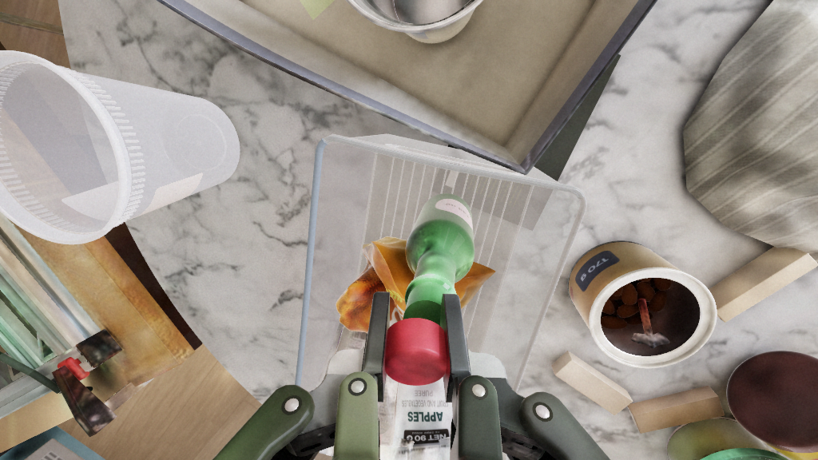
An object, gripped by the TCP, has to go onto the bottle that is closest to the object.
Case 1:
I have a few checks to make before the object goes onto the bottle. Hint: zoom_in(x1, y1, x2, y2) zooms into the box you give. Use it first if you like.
zoom_in(360, 270, 500, 410)
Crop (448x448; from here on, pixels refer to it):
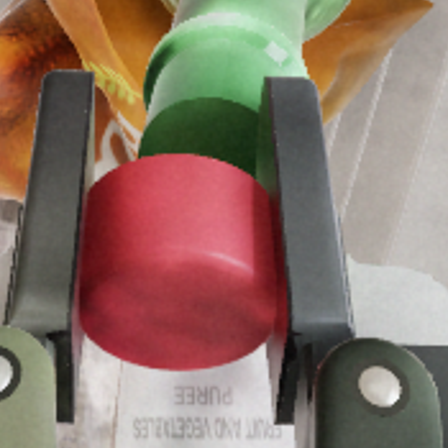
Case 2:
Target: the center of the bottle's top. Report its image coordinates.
(212, 165)
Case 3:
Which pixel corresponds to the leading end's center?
(177, 216)
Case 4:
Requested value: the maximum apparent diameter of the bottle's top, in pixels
154 px
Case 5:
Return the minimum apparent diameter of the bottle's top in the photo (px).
131 px
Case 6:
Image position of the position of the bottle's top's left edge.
(137, 147)
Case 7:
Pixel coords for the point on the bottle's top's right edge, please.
(288, 182)
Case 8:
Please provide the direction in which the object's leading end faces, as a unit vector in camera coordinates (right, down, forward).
[0.03, -0.58, 0.81]
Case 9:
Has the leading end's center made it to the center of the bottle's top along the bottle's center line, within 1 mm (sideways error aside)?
No
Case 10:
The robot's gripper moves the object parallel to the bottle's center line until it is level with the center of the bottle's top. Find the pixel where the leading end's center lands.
(192, 149)
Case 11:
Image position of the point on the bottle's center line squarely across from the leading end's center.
(200, 233)
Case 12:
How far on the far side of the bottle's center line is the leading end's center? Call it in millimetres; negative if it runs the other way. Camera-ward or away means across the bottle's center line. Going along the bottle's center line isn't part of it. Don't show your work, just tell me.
-1.7
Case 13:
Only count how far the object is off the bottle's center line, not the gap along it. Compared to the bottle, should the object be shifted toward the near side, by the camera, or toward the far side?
Toward the far side, 1.7 mm.
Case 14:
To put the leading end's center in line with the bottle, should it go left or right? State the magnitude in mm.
Right, 3.2 mm
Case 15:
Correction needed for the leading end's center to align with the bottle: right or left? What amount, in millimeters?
Right, 3.2 mm
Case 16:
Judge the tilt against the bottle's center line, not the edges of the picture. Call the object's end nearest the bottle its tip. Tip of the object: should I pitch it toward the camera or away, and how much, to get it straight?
Away, 17°
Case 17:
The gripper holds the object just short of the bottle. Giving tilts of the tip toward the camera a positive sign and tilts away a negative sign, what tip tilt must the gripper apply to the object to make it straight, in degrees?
-17°
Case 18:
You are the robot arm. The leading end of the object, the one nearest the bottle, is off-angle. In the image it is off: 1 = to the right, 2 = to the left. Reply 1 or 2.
2
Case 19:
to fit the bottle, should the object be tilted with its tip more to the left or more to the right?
right
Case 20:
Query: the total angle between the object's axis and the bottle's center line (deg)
19 deg
